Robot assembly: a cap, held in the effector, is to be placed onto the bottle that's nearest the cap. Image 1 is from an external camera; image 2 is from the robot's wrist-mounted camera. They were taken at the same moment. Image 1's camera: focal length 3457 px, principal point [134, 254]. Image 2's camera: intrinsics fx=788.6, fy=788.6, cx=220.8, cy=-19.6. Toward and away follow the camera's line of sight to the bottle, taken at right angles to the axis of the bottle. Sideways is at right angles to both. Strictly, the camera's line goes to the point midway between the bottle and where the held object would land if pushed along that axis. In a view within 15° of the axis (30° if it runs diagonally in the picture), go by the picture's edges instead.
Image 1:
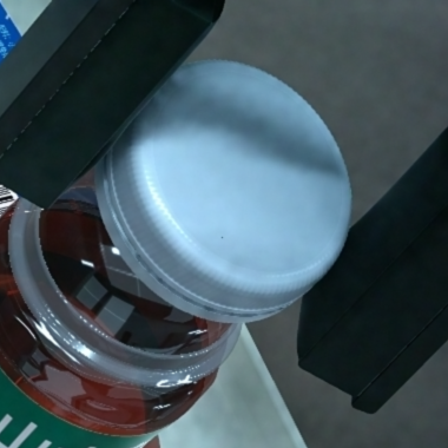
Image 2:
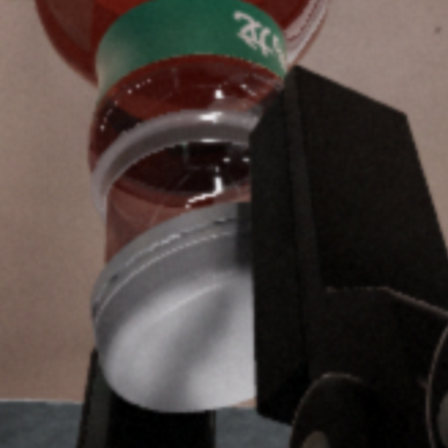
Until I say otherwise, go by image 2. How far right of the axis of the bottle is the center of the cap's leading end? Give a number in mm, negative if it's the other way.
0.5
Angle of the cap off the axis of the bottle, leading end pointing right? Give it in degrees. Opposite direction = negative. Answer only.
-10
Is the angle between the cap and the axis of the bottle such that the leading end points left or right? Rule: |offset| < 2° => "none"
Left
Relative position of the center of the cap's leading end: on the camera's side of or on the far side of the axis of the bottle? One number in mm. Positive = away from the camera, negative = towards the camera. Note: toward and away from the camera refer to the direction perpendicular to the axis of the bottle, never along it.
-3.3
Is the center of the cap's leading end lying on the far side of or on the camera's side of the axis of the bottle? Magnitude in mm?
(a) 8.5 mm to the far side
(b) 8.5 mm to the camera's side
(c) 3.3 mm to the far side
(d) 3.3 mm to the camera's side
d
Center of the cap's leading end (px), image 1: [209, 202]
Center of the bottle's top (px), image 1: [168, 223]
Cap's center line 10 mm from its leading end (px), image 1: [241, 176]
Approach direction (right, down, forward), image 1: [-0.45, 0.53, 0.72]
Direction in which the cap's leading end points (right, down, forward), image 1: [-0.48, 0.38, 0.79]
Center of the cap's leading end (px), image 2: [212, 281]
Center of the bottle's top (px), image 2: [207, 256]
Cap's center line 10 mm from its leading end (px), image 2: [227, 338]
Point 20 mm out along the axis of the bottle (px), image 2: [215, 369]
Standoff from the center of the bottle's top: 7.1 mm
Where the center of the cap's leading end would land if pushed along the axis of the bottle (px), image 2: [209, 244]
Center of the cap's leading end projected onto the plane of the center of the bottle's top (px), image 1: [187, 226]
